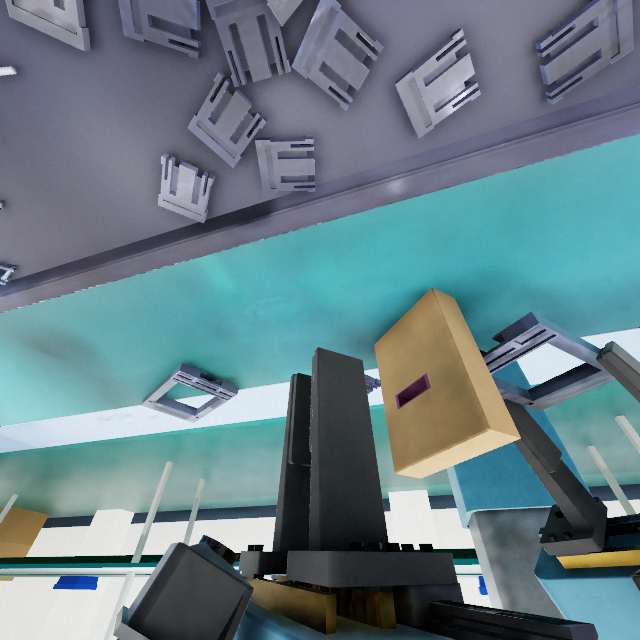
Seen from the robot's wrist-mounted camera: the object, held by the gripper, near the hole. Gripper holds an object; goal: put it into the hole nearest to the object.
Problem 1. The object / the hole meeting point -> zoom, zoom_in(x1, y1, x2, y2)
zoom_in(330, 340, 440, 450)
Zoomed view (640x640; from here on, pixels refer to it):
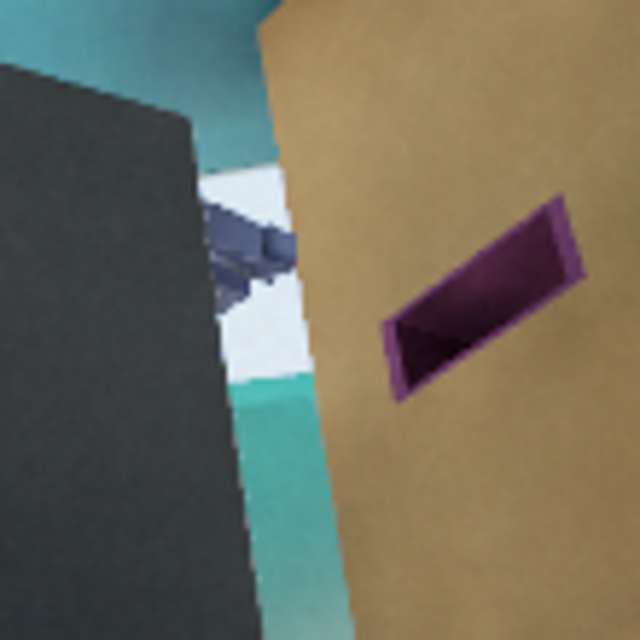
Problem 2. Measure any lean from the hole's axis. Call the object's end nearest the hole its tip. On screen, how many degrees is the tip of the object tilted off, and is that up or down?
6°, down
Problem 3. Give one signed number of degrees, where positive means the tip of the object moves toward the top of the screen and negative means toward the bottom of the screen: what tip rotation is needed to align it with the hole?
6
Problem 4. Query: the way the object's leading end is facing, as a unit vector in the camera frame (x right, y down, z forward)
[0.87, 0.42, 0.25]
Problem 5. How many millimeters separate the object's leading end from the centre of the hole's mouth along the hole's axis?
26.9 mm
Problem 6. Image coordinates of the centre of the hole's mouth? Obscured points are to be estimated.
(475, 302)
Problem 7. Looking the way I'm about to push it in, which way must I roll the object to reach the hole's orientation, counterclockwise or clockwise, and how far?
Counterclockwise, 7°.
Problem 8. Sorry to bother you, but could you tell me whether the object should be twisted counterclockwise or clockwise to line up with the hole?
Counterclockwise
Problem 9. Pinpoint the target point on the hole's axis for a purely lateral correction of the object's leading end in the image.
(235, 229)
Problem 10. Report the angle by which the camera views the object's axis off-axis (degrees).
62°
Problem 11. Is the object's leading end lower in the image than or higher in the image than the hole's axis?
lower
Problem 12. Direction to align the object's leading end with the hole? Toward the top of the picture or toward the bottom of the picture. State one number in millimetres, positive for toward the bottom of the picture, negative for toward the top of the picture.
-5.3
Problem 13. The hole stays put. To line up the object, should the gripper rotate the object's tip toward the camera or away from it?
Rotate the tip 3° away from the camera.
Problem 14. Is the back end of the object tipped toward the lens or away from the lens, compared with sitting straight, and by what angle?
Away from the lens, 3°
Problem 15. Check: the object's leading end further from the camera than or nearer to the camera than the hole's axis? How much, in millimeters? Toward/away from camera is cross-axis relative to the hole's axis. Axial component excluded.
nearer, 2.1 mm
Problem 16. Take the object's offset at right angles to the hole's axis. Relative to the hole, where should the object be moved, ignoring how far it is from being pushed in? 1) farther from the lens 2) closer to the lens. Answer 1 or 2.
1
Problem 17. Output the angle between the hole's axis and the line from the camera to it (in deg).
51°
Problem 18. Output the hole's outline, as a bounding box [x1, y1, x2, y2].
[393, 209, 567, 390]
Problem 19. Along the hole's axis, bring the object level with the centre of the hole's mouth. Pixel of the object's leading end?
(476, 363)
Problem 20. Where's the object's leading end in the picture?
(232, 291)
